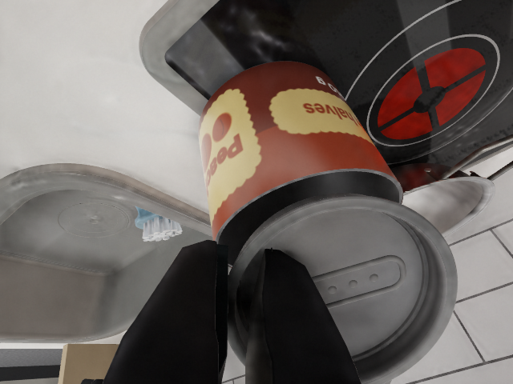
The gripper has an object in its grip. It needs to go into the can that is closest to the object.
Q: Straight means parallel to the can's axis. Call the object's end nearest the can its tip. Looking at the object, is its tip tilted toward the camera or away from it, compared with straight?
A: away
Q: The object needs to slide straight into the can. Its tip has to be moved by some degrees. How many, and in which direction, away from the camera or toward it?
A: 36.2 degrees, toward the camera.
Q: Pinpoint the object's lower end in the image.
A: (330, 286)
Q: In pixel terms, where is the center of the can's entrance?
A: (309, 232)
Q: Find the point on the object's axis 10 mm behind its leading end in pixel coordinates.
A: (341, 308)
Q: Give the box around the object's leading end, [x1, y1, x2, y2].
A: [230, 191, 428, 363]
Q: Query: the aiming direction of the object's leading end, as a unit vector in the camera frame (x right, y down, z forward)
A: [-0.06, -0.31, 0.95]
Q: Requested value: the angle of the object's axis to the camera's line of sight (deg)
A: 39.2
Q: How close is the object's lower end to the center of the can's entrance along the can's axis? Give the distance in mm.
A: 19.4 mm
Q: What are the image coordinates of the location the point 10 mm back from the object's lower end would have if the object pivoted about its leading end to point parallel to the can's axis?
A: (343, 320)
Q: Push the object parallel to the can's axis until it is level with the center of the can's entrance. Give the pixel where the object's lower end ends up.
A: (310, 232)
